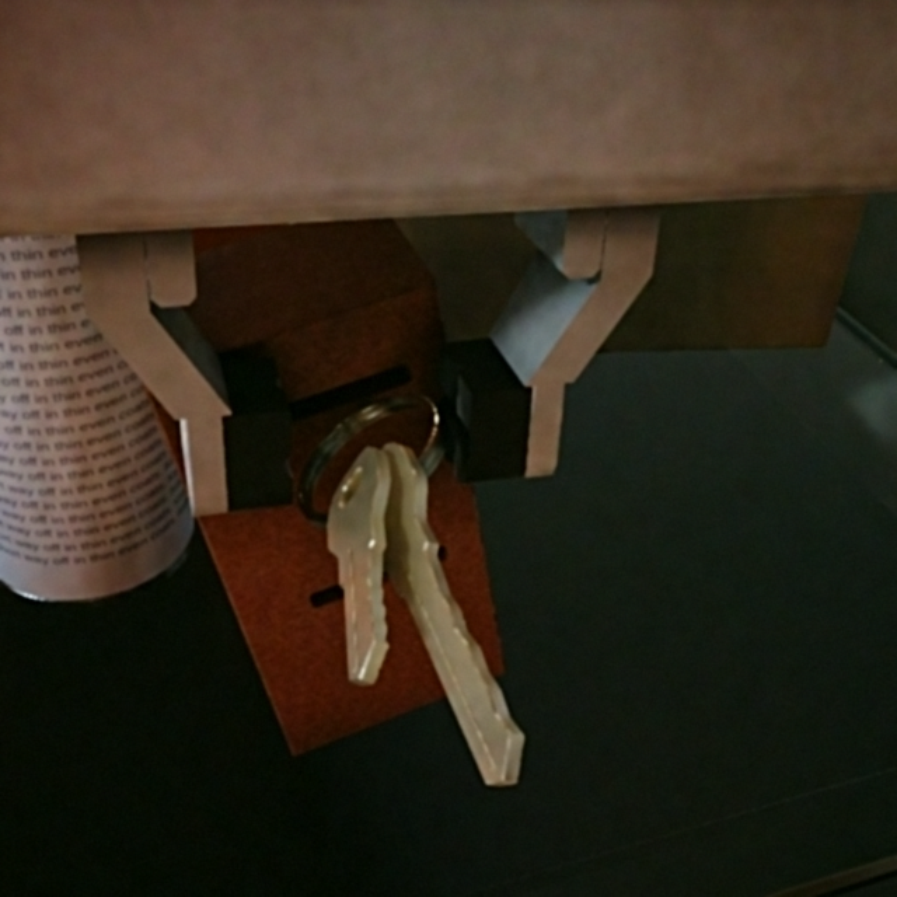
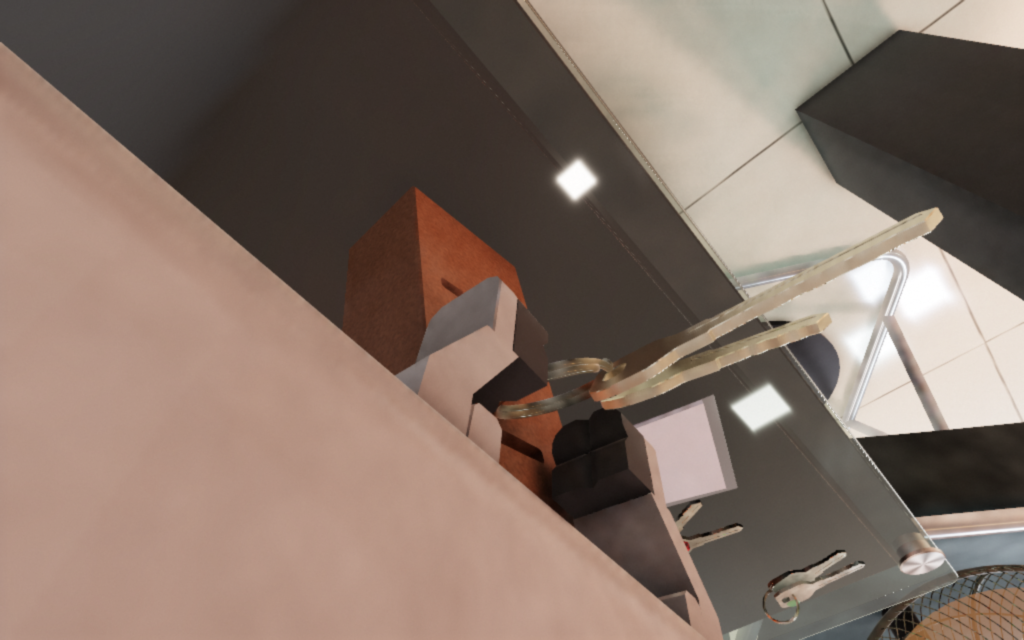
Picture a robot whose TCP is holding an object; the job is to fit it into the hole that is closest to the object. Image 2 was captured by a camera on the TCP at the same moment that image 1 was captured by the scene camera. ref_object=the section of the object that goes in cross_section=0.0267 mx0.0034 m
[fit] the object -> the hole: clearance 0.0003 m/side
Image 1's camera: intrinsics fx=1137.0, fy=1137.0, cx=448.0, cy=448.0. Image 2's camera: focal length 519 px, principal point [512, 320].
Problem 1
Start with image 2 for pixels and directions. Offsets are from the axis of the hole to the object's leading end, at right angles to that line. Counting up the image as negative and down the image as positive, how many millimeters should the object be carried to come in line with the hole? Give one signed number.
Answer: +5 mm
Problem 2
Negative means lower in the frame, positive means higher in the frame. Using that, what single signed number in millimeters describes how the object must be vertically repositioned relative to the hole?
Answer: -5 mm
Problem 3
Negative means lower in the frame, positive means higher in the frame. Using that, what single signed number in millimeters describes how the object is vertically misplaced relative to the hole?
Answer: +5 mm
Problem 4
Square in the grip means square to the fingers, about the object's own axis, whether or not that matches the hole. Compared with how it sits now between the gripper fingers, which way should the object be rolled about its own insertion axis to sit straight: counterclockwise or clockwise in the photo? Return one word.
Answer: clockwise
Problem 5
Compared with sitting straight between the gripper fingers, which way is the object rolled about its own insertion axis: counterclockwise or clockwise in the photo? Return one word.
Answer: counterclockwise
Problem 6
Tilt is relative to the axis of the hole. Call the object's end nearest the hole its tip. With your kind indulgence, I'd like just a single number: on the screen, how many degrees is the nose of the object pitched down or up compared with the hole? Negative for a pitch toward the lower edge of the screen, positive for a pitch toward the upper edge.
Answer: +9.5°
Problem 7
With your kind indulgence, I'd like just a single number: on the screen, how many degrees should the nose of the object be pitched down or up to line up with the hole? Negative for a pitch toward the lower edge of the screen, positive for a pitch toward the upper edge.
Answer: -9.5°
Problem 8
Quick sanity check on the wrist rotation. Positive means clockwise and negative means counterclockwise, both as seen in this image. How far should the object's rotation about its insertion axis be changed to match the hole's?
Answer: 21.0°
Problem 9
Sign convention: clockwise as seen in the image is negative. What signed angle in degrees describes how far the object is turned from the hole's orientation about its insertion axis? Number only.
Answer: 21.0
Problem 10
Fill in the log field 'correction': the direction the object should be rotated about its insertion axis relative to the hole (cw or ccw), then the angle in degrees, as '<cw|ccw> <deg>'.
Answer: cw 21.0
